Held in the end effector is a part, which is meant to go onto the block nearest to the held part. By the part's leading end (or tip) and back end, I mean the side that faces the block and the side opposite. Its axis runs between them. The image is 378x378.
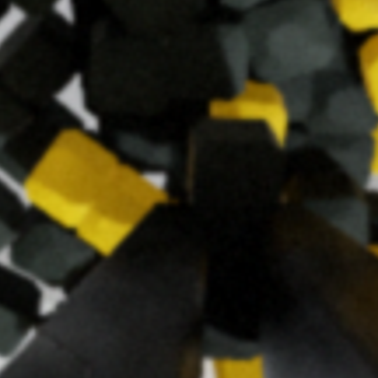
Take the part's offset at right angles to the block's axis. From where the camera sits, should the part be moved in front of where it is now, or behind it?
in front

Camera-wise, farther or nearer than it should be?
Farther

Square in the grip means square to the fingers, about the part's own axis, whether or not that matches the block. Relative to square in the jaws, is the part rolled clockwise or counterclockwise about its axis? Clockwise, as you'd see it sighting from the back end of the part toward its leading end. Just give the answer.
clockwise

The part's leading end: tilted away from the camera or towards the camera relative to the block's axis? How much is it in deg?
away, 7 degrees

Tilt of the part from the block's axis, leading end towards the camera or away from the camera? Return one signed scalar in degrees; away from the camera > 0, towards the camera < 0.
7

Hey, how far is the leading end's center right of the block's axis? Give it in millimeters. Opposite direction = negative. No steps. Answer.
-3.0

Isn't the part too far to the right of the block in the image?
No

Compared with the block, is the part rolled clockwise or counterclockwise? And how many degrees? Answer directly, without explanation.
counterclockwise, 3 degrees

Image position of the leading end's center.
[226, 225]

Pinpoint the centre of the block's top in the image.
[244, 167]

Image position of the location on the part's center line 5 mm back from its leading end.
[230, 247]

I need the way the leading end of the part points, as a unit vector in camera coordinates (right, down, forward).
[-0.01, -0.31, 0.95]

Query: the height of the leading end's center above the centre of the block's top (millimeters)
7.0 mm

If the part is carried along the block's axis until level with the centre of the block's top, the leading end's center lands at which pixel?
[220, 190]
